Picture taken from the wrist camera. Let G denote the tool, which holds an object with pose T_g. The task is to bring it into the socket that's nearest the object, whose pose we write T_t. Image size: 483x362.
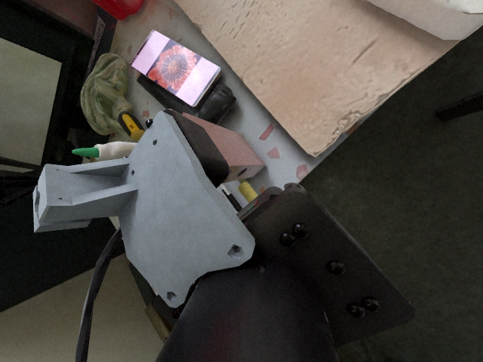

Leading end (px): [241, 184]
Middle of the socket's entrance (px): [241, 172]
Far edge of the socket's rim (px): [242, 173]
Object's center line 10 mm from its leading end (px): [247, 191]
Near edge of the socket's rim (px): [241, 171]
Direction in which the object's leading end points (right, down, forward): [-0.62, -0.76, 0.21]
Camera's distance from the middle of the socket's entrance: 16.7 cm
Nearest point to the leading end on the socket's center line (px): [247, 179]
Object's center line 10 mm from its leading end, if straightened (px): [247, 191]
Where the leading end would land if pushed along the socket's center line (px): [236, 177]
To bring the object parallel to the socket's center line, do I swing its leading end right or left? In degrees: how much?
1° right
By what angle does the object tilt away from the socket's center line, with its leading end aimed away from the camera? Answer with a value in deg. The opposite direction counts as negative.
1
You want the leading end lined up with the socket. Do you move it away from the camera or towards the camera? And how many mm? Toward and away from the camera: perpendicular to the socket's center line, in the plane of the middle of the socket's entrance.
Can't tell exactly from this view: somewhere between 5.0 mm towards and 14.0 mm away. I'd look again from closer, or from another side.
